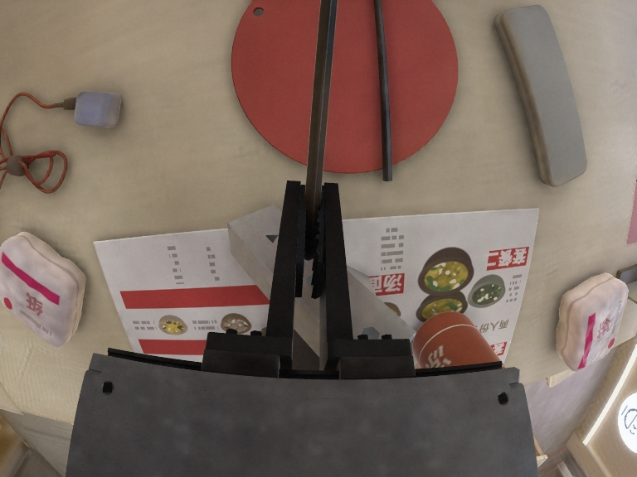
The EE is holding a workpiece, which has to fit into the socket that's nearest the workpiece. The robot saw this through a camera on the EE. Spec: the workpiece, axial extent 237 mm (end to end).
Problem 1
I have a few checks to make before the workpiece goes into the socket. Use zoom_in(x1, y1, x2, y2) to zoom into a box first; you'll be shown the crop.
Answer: zoom_in(240, 190, 350, 300)
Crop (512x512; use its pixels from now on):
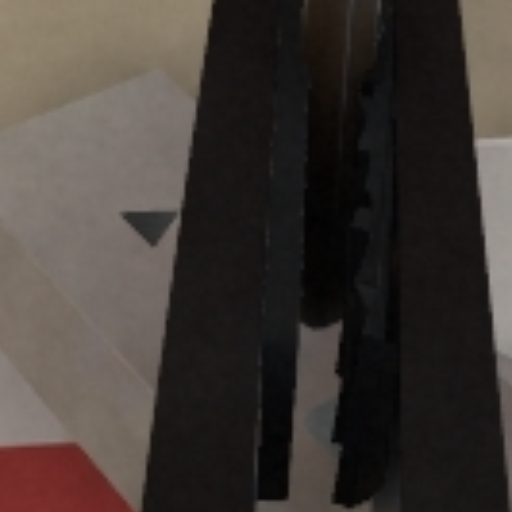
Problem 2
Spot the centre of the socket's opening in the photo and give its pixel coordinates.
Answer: [353, 426]
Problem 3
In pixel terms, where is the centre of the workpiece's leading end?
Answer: [318, 308]
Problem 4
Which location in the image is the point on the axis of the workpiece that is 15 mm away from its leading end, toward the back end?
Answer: [327, 190]
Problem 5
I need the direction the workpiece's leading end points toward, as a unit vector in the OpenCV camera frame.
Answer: [-0.08, 0.82, 0.56]
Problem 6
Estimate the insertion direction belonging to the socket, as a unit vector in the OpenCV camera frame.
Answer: [-0.09, 0.74, 0.67]
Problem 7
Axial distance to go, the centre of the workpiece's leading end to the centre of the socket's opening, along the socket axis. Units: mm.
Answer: 22.5 mm
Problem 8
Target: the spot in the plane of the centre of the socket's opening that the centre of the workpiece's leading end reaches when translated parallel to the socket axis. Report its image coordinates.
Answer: [304, 443]
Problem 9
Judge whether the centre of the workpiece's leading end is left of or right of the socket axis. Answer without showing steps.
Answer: left
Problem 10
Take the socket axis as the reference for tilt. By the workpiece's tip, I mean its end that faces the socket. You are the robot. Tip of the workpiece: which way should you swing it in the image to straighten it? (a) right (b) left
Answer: b
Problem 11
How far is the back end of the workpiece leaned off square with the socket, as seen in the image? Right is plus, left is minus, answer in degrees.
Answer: -2°
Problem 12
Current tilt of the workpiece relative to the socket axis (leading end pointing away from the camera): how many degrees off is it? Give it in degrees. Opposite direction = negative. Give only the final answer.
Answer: -7
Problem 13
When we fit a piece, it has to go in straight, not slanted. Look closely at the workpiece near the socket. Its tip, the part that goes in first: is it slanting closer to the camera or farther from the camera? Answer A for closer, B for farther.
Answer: A
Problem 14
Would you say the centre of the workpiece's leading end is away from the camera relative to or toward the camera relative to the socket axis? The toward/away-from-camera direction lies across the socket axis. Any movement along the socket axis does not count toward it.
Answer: toward
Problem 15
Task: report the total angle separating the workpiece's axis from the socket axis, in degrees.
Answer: 8 degrees
